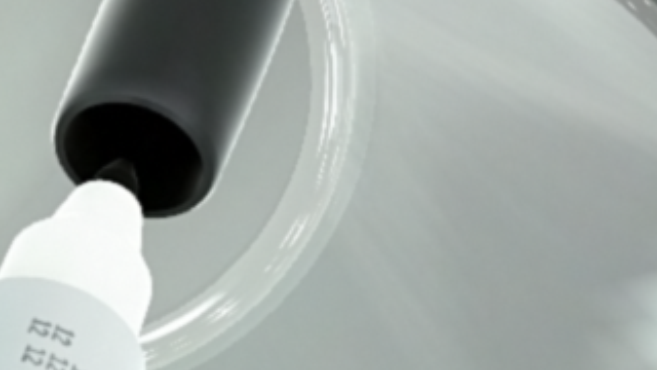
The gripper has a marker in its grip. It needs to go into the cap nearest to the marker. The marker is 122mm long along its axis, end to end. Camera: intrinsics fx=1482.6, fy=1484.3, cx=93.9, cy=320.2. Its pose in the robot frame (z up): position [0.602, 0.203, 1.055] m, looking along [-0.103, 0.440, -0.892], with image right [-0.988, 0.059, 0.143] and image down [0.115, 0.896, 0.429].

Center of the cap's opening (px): (132, 158)
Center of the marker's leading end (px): (124, 164)
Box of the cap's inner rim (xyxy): [64, 102, 203, 211]
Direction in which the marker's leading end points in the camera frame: [0.26, -0.68, 0.69]
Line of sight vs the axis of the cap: 47°
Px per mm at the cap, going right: 10.9
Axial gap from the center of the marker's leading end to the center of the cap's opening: 2.8 mm
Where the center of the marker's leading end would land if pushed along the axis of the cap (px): (133, 144)
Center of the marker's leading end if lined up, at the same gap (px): (124, 178)
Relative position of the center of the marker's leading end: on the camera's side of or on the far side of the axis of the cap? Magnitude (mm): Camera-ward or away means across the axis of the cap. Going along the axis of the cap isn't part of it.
Camera's side, 1.8 mm
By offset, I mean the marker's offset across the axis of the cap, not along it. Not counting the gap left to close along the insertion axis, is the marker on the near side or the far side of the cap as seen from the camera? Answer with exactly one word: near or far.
near
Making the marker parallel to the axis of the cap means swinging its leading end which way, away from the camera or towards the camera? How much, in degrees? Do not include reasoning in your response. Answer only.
Towards, 6°
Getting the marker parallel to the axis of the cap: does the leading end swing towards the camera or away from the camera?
Towards
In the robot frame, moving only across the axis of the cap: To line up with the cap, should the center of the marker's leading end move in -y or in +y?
+y
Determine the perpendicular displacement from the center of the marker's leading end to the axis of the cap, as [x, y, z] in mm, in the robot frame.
[0.0, 1.7, -0.8]
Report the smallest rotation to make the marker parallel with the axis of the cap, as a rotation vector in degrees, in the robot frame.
[-5, 3, 1]
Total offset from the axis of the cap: 1.8 mm
